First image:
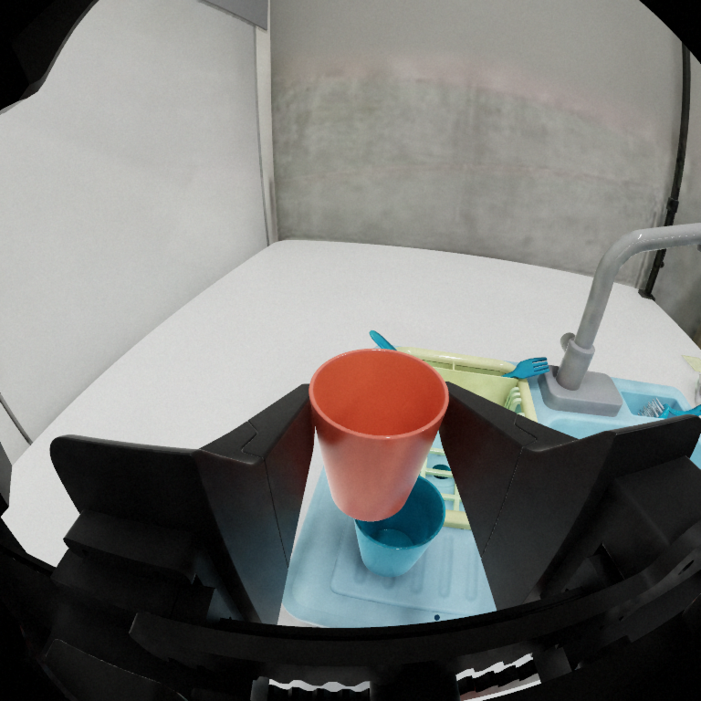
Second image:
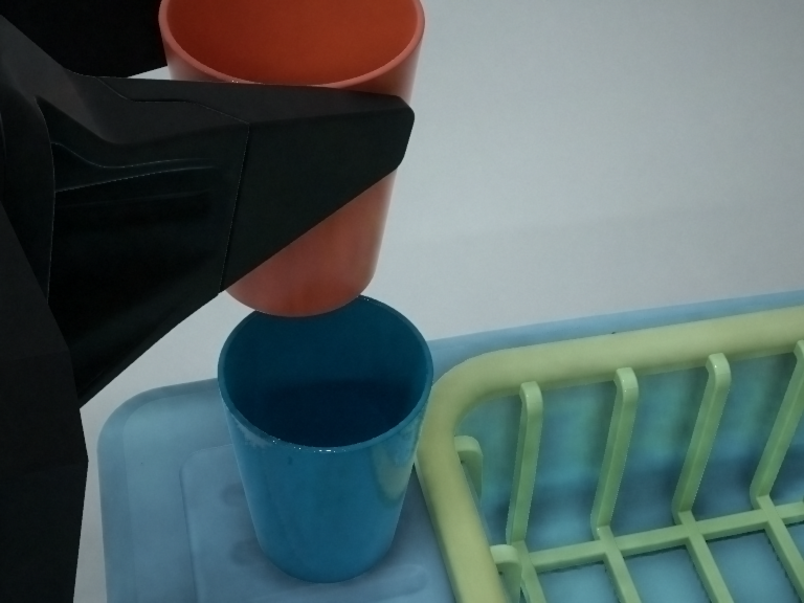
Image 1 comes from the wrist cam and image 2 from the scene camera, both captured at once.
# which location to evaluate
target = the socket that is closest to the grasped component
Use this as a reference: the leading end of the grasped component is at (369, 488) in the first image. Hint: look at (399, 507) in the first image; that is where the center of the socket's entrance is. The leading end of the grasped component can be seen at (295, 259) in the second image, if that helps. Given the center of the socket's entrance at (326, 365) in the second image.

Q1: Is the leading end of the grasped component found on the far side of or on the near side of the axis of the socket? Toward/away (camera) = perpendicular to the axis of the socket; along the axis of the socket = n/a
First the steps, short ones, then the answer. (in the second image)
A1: The second image: lower end at (295, 259), socket at (326, 365)
The first image: lower end at (369, 488), socket at (399, 507)
Let g be the gap along the axis, d the offset away from the second image's camera, and s the offset to the right in the second image
s ≈ -5.4 mm
In the second image it looks 19.9 mm out along the axis: 0.66 g + 0.75 d + 0.01 s = 19.9
In the first image it looks -13.3 mm across the axis (right is positive): -0.99 d + 0.14 s = -13.3
Solving: g = 15.8 mm, d = 12.7 mm
Answer: Far side
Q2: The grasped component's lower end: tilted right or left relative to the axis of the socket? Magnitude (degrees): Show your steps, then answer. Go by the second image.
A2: Lower end at (295, 259)
50 mm back along its center line: (293, 28)
If it were straight, that would be at (288, 26)
The difference has a component of 5.3 px right
At about 6.43 px/mm, that's 5.3 / 6.43 = 0.8 mm
Its tail end leans asin(0.8 / 50) = 1° that way, so its lower end points left
Answer: 1° left
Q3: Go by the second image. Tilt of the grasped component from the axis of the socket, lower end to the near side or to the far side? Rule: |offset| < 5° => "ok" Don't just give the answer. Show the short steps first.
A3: If it were straight, the grasped component would be seen about 47° from end-on
It's seen about 46° from end-on
Its tail end leans 47 - 46 = 1° to the near side, so its lower end points to the far side
Answer: ok
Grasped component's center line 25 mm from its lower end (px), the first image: (373, 449)
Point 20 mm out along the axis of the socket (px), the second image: (325, 290)
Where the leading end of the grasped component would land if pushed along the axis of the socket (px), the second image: (296, 318)
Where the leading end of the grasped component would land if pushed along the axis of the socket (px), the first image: (368, 508)
